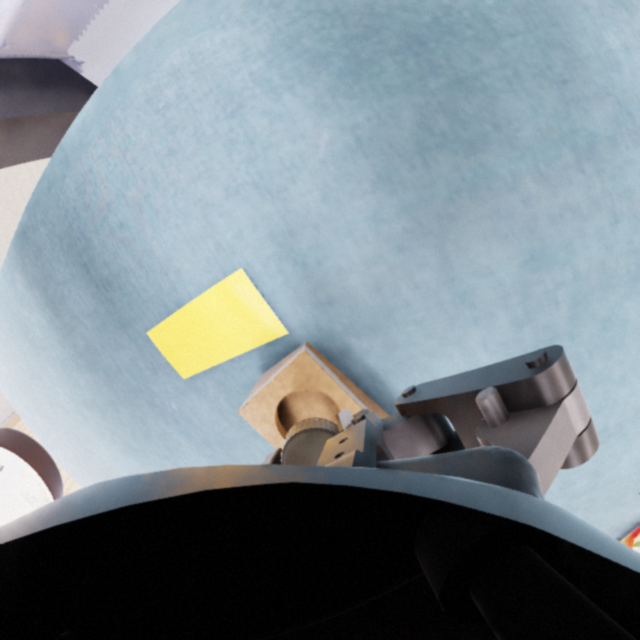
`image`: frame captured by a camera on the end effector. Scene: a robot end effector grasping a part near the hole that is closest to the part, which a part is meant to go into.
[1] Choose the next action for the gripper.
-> Tilt the part's back end 9° away from the camera, pivoting on its leading end. Move the part 4.3 mm left and 3.8 mm towards the camera. Then push it straight in.
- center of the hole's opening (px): [308, 420]
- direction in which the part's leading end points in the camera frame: [-0.02, 0.09, 1.00]
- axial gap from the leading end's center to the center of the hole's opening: 27.3 mm
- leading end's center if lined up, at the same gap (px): [307, 441]
